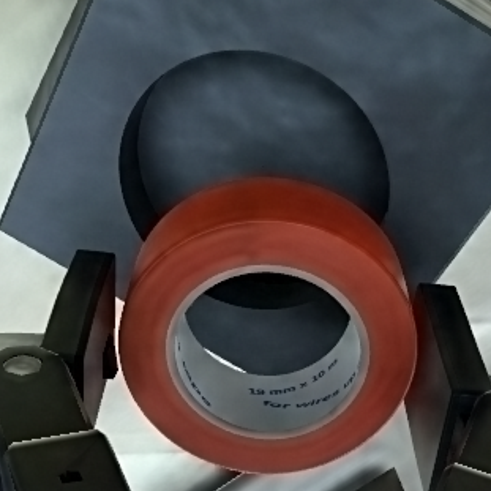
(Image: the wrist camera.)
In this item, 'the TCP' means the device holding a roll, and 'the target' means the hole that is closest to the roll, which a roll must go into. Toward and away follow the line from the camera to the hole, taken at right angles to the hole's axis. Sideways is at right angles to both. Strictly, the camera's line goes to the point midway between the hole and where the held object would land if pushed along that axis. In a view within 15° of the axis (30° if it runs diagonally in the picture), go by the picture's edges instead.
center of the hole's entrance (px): (250, 187)
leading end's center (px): (267, 303)
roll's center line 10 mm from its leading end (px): (267, 328)
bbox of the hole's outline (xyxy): [119, 50, 389, 308]
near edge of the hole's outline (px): (309, 63)
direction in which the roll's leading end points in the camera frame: [0.01, -0.50, 0.87]
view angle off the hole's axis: 24.9°
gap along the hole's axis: 12 mm
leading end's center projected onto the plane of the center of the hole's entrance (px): (279, 274)
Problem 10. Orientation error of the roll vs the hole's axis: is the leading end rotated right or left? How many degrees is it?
9.9° left
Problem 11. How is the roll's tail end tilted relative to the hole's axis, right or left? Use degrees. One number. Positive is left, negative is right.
-9.9
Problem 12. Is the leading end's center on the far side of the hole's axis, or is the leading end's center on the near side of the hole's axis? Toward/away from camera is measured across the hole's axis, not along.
far side
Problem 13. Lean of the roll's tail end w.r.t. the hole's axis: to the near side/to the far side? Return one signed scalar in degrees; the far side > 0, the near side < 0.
-5.5
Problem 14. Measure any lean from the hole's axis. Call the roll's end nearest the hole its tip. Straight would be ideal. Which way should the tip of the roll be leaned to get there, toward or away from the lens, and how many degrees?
Toward the lens, 5.5°
